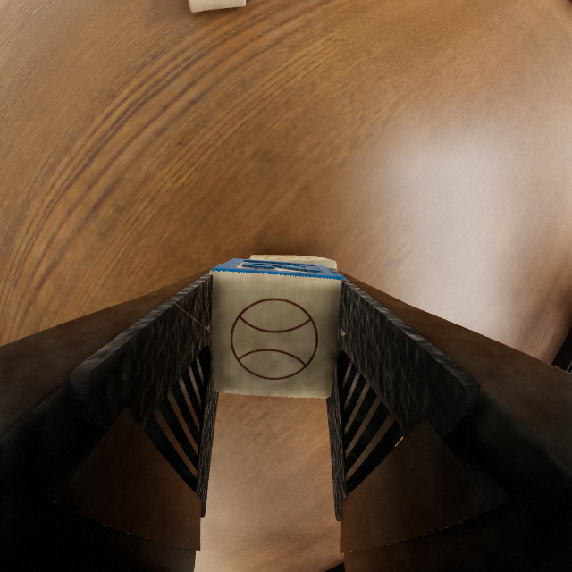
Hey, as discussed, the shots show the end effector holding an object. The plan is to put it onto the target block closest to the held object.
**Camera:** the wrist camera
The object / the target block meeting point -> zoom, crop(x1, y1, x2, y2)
crop(160, 210, 380, 430)
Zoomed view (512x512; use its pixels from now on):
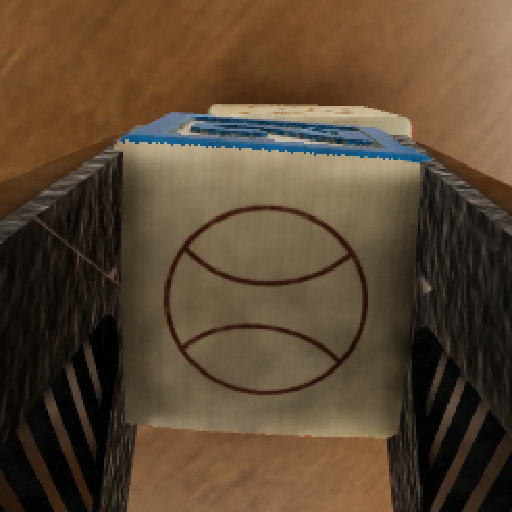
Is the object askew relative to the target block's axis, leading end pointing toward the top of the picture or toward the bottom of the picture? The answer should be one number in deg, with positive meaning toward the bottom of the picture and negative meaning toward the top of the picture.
0
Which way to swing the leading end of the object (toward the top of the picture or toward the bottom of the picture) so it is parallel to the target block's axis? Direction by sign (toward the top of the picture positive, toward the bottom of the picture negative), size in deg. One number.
0
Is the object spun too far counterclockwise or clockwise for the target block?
Clockwise
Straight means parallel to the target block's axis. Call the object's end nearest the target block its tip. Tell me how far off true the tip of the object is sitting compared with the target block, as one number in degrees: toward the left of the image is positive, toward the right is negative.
-5°
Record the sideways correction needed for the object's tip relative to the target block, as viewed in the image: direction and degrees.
Left, 5°
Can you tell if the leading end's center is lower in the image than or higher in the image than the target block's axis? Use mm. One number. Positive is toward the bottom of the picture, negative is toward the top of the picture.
0
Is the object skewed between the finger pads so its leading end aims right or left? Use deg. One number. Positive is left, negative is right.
0
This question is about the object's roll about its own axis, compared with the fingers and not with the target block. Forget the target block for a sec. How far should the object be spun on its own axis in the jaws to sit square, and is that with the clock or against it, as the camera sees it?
2 degrees against the clock
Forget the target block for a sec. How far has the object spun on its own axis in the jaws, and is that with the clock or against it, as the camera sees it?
2 degrees with the clock
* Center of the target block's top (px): (311, 220)
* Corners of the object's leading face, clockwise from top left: (163, 111), (384, 127), (362, 332), (156, 319)
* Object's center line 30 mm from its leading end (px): (266, 304)
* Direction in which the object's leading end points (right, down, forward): [-0.04, -0.17, 0.98]
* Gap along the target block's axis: 3 mm
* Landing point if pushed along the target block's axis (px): (264, 222)
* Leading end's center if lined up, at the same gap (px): (314, 225)
